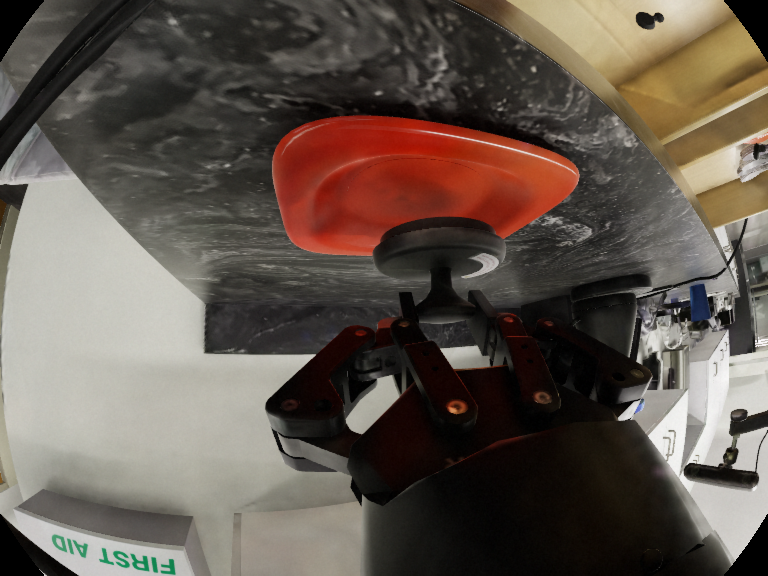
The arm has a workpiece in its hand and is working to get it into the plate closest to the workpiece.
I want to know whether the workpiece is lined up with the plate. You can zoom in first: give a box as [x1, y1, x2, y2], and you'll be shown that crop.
[140, 40, 570, 470]
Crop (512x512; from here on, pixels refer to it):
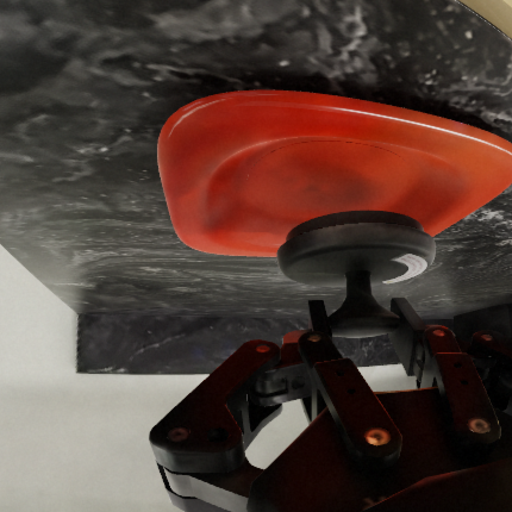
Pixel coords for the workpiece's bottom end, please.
(355, 239)
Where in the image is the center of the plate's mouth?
(328, 214)
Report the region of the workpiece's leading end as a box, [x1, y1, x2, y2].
[285, 210, 423, 259]
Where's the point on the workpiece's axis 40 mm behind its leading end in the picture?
(360, 322)
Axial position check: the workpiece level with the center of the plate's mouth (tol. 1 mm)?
No
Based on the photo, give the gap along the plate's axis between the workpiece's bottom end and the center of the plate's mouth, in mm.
11 mm
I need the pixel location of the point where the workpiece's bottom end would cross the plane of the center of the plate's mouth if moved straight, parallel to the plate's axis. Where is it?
(352, 217)
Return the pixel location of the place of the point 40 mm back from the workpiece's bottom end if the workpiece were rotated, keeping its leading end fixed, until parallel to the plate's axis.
(361, 322)
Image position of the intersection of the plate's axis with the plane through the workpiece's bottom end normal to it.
(330, 236)
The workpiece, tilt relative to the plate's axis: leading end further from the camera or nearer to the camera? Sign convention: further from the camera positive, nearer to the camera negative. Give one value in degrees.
+1
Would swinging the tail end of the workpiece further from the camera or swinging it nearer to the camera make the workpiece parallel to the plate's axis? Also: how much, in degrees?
Further, 1°
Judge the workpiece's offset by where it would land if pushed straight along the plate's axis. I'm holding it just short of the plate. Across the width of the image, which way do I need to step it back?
To the left.
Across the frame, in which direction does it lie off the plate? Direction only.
right
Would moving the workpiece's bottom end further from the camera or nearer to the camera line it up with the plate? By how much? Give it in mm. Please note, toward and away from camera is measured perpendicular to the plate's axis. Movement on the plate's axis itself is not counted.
Nearer, 6 mm
